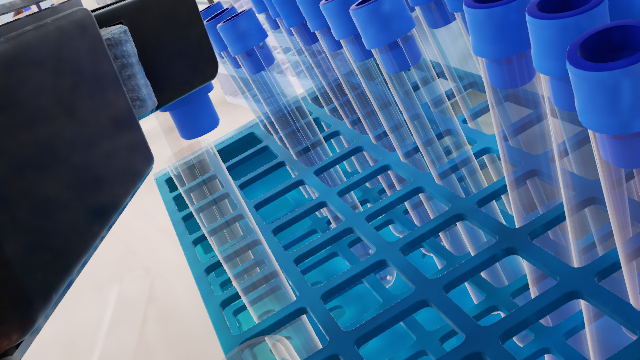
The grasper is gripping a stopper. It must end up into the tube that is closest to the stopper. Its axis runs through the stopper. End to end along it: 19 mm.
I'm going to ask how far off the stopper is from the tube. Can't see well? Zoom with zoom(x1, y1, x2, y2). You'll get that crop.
zoom(120, 50, 270, 200)
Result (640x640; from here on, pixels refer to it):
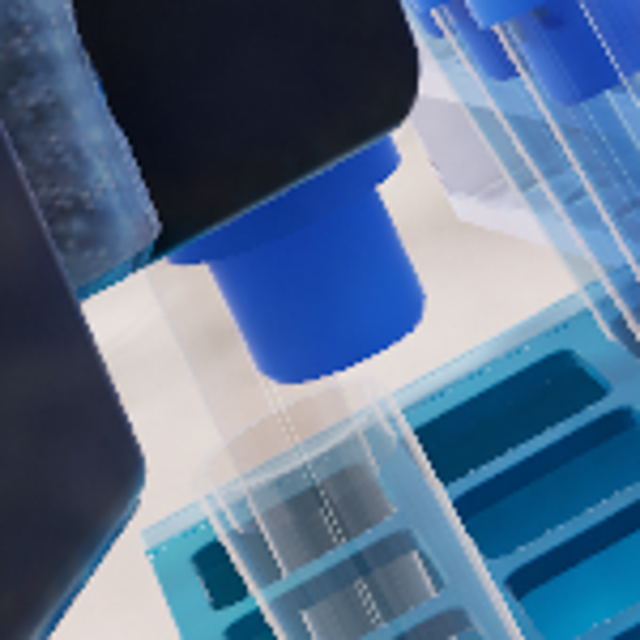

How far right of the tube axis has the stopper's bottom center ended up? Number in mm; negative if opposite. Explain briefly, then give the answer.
Bottom at (348, 347), tube at (288, 435)
Gap along the axis ≈ 2.3 mm
Pushed straight in, it lands at (368, 382)
Its miss has a component of 95.5 px right
Scale that way ≈ 18.65 px/mm
Offset = 95.5 / 18.65 = 5.1 mm
Answer: +5.1

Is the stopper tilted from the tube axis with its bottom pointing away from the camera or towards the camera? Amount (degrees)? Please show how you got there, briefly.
If it were straight, the stopper would be seen about 74° from end-on
It's seen about 76° from end-on
Its top leans 76 - 74 = 2° away from the camera, so its bottom points towards the camera
Answer: 2° towards

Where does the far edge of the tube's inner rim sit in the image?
(276, 411)

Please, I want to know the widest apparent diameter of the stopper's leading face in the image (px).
185

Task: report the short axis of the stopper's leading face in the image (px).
44

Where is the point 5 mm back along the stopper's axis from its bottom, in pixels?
(310, 264)

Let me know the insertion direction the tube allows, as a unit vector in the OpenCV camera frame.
[0.41, 0.83, 0.39]

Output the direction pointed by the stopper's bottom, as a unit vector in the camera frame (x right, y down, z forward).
[0.36, 0.86, 0.35]

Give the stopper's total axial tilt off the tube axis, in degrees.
4
